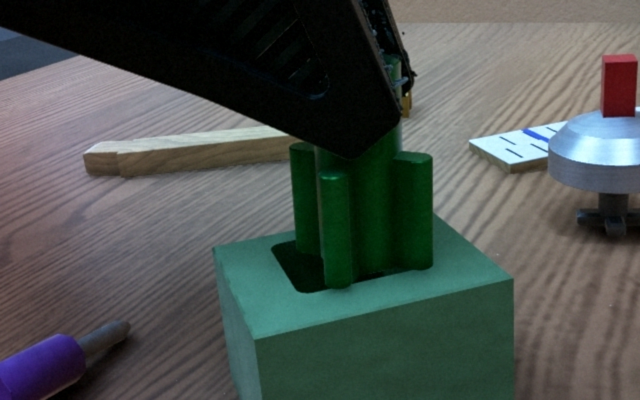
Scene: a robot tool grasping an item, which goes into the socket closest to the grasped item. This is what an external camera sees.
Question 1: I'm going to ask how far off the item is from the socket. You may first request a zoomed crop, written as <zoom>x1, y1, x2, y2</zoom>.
<zoom>190, 60, 530, 400</zoom>
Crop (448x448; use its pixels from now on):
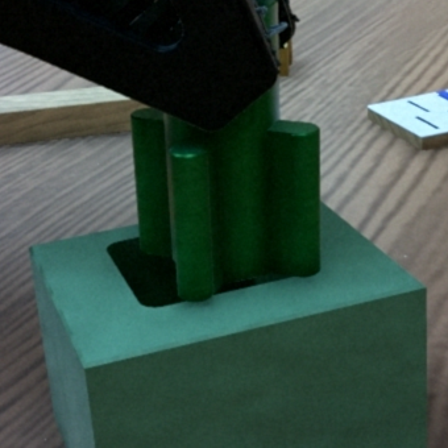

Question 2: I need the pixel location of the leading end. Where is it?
(227, 258)

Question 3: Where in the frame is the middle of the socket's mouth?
(199, 258)

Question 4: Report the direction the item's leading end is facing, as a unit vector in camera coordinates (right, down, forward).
[0.06, 0.92, 0.38]

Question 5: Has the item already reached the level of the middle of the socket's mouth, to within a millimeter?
yes

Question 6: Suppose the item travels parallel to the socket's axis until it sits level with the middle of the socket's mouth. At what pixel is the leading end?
(227, 261)

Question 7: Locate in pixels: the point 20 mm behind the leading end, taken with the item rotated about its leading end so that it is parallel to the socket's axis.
(219, 153)

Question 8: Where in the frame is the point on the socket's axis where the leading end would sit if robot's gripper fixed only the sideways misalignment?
(198, 255)

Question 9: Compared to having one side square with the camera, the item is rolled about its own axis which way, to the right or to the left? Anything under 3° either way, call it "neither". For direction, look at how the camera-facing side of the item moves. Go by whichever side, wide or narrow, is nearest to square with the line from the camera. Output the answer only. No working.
right

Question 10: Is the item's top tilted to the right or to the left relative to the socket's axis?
right

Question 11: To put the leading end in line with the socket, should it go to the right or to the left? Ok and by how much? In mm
left, 5.0 mm

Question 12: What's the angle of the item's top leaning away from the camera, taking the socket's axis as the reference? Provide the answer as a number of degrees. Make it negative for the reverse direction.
-1

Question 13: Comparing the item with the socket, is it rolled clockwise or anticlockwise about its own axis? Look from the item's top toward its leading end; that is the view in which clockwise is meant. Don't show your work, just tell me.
anticlockwise

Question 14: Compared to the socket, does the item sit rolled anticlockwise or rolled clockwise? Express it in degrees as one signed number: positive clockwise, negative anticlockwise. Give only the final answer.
-3

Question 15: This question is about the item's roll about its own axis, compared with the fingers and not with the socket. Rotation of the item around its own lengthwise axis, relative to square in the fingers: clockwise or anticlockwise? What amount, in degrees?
anticlockwise, 32°

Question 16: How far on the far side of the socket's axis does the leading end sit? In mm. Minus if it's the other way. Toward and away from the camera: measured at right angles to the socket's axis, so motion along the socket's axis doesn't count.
-2.2
